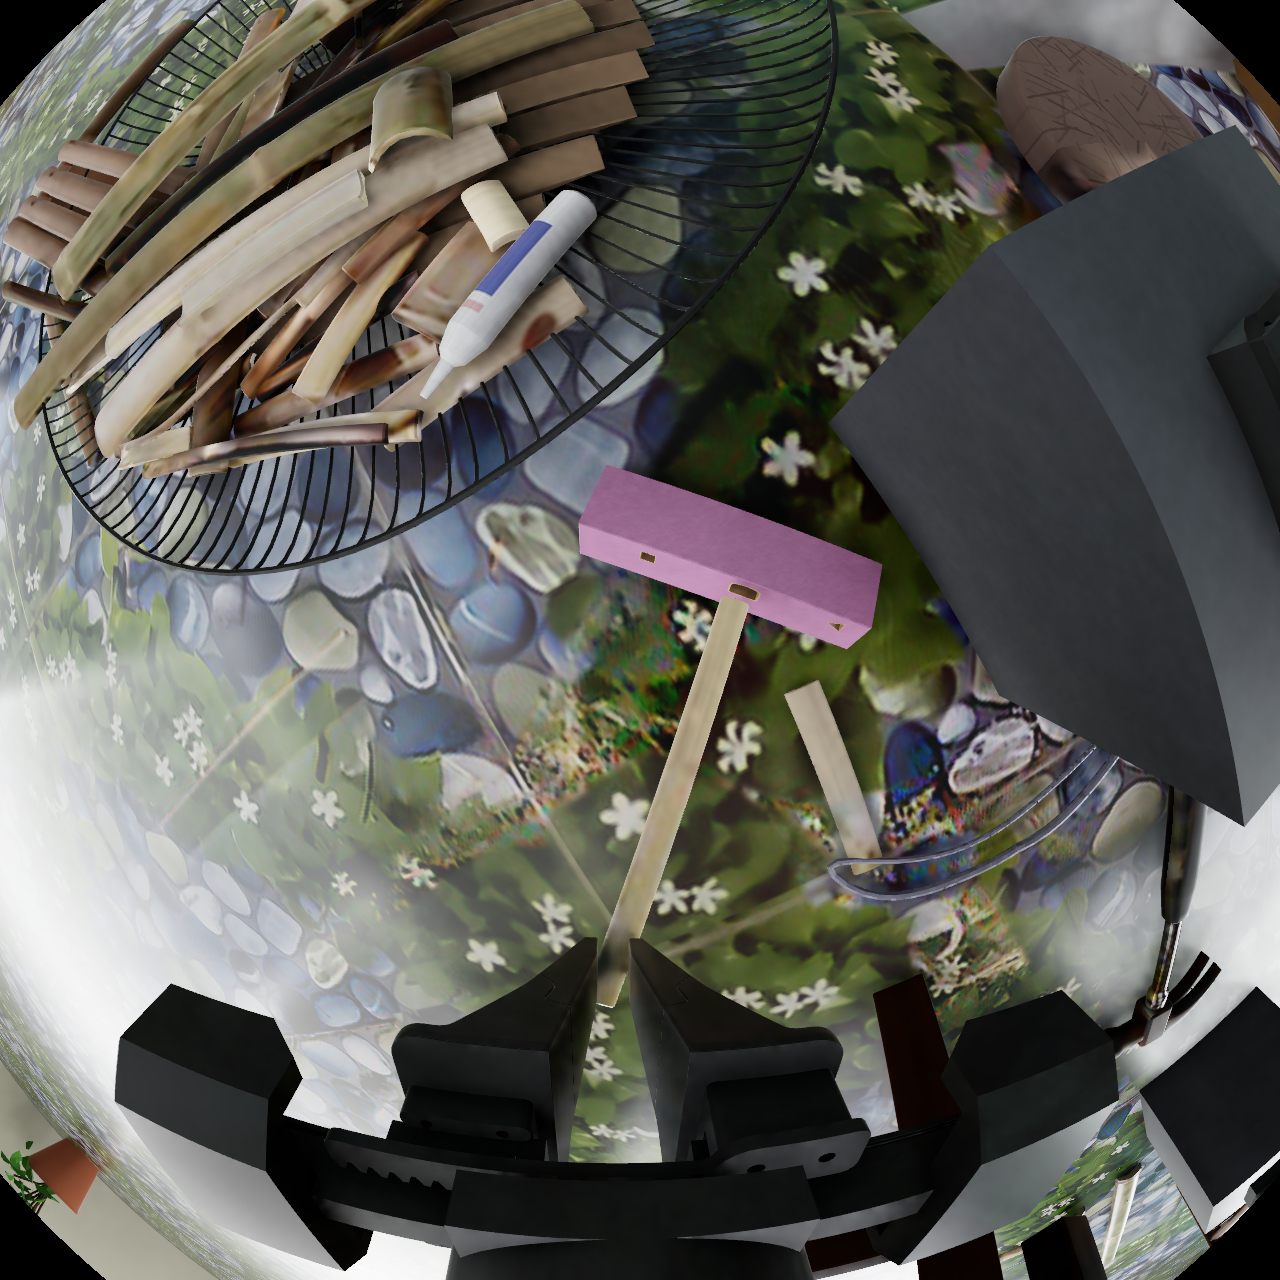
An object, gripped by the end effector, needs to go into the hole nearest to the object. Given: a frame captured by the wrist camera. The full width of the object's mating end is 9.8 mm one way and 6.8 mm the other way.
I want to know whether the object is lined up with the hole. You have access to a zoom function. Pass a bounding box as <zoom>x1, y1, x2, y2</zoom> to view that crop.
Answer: <zoom>680, 510, 840, 670</zoom>
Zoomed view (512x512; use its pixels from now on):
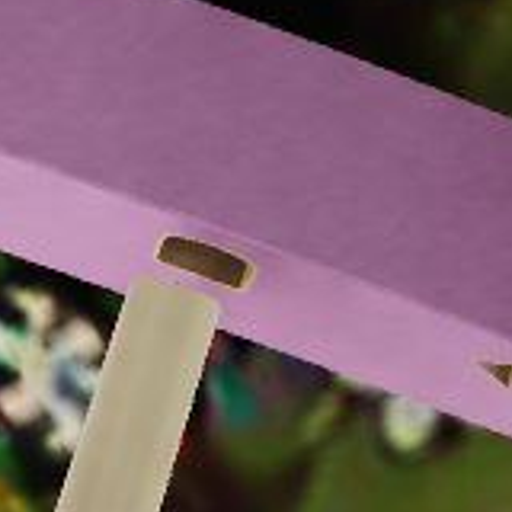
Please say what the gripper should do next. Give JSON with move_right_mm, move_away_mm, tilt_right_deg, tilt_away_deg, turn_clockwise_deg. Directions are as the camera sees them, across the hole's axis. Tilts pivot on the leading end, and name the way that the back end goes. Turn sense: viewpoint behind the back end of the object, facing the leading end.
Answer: {"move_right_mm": 2.1, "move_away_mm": 6.1, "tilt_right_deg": 0, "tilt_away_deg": 0, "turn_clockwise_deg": -1}
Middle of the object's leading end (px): (176, 292)
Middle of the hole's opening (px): (205, 261)
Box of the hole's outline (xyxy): [156, 236, 253, 287]
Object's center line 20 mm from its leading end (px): (125, 459)
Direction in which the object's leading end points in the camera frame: [0.33, -0.88, 0.35]
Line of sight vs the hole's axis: 62 degrees
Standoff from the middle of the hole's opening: 7.9 mm
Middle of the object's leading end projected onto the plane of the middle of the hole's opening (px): (195, 230)
